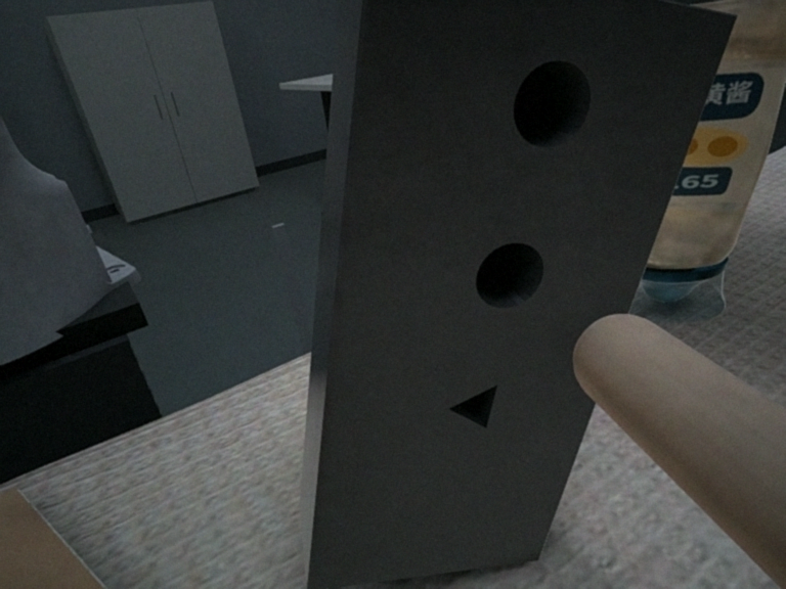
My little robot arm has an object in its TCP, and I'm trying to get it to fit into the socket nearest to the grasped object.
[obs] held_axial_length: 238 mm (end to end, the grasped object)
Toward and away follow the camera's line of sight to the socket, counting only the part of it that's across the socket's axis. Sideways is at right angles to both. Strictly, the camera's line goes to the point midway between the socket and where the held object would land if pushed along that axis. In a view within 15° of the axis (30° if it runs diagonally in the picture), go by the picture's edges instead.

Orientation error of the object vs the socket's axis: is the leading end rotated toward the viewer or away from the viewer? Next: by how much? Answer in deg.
2.0° away
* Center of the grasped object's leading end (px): [602, 344]
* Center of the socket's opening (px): [510, 276]
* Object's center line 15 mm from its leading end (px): [666, 395]
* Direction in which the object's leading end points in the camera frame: [-0.23, -0.38, 0.89]
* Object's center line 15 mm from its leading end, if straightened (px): [664, 399]
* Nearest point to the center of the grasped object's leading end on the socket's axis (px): [593, 353]
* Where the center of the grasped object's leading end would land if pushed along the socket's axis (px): [516, 269]
